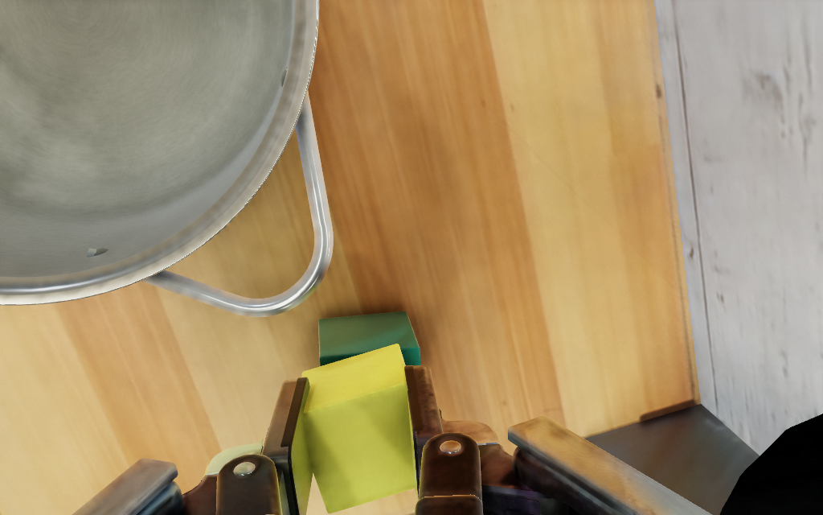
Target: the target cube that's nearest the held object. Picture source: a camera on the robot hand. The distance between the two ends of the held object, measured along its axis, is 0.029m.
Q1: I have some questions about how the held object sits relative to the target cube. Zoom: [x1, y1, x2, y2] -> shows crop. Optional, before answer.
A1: [230, 270, 450, 490]
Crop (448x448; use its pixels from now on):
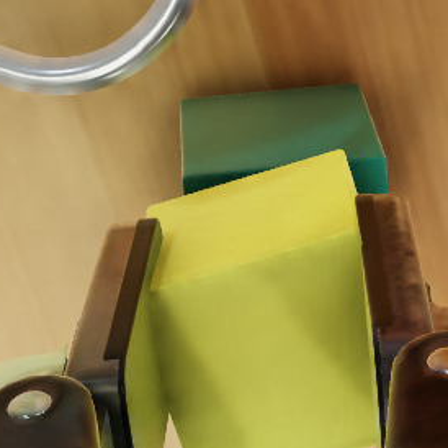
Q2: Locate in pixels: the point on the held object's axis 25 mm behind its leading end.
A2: [276, 350]
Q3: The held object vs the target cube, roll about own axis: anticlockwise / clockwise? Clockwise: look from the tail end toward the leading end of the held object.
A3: anticlockwise
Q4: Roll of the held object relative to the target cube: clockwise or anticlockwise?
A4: anticlockwise
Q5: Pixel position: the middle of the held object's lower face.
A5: [274, 266]
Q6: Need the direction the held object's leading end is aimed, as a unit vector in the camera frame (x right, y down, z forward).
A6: [-0.08, -0.22, 0.97]
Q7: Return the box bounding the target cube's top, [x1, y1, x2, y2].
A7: [181, 156, 394, 358]
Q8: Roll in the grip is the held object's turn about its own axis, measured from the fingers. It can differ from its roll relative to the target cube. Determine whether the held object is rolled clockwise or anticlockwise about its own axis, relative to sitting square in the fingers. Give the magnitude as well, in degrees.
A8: anticlockwise, 11°
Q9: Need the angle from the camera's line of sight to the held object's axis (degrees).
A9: 24°
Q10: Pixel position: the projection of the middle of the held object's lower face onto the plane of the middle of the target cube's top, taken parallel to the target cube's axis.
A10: [272, 257]
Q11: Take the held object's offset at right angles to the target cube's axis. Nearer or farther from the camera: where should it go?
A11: farther
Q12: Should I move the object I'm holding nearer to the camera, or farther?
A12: I should move it farther.
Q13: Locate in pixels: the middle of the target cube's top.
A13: [291, 258]
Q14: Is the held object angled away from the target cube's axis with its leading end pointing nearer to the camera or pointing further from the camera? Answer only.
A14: further
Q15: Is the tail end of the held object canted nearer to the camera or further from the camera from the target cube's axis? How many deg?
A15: nearer, 6°
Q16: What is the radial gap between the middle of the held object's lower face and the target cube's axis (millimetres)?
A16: 2.7 mm
